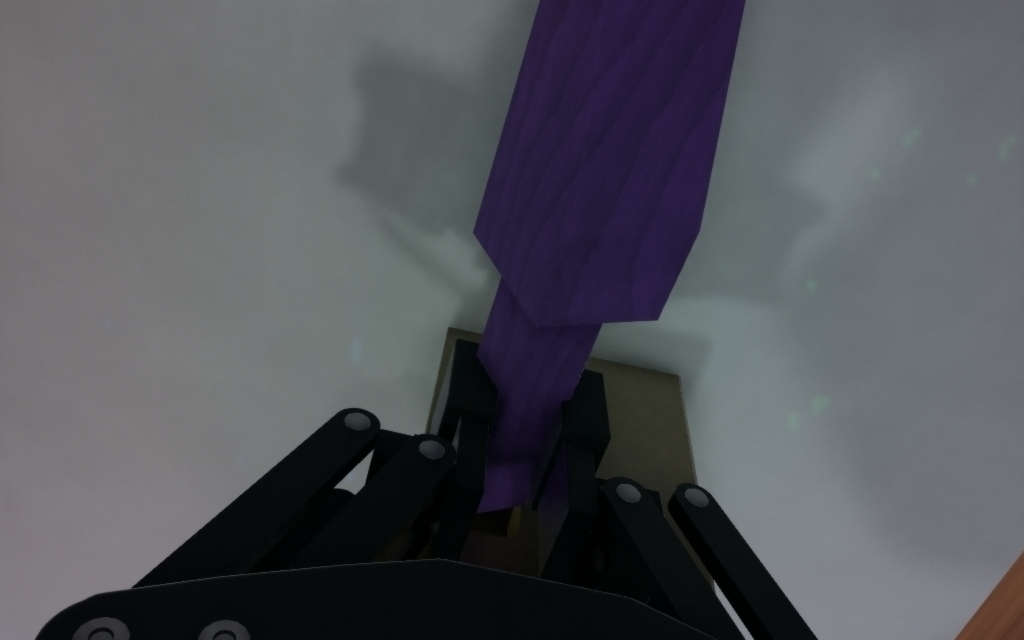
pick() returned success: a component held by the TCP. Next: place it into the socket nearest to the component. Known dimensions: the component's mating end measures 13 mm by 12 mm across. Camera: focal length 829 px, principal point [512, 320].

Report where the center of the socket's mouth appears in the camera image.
[480, 495]
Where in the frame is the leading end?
[483, 484]
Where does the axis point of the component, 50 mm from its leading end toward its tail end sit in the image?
[573, 242]
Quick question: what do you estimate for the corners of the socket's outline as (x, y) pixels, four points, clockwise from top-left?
[444, 455], [523, 471], [518, 539], [432, 522]
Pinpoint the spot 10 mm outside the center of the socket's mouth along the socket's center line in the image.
[491, 455]
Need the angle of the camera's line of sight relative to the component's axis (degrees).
44.7 degrees
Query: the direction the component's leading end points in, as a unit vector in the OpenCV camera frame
[-0.27, 0.78, 0.56]
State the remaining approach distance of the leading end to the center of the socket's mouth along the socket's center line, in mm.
2.7 mm
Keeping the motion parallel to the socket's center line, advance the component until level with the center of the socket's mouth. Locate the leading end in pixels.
[480, 494]
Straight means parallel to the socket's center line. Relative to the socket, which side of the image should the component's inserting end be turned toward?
Right
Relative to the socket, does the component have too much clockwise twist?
No.
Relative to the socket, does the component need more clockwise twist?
Yes.
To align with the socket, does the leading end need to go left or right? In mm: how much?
0.0 mm
